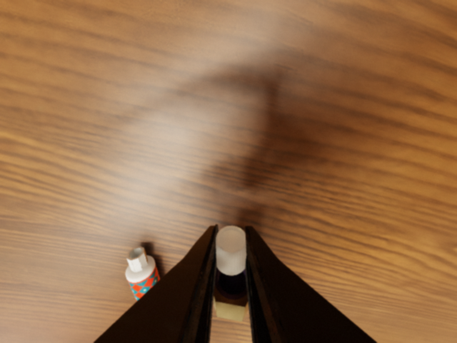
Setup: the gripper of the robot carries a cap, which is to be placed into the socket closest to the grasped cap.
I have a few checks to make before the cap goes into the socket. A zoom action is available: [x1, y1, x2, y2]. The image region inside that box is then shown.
[190, 220, 290, 320]
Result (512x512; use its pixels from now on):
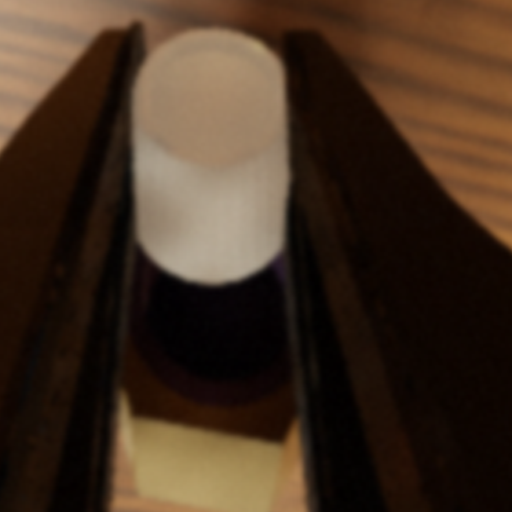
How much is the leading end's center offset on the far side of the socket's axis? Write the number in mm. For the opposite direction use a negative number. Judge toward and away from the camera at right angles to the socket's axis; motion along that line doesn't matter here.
2
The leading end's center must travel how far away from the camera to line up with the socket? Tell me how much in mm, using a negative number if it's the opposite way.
-2
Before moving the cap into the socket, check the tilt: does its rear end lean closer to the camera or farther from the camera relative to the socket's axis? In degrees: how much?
farther, 5°
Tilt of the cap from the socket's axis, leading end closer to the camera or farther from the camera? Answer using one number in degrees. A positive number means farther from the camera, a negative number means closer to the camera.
-5
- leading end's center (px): [211, 196]
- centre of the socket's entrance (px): [221, 284]
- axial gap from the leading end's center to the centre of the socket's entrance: 16 mm
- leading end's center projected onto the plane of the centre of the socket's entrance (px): [208, 265]
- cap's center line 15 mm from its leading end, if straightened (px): [214, 119]
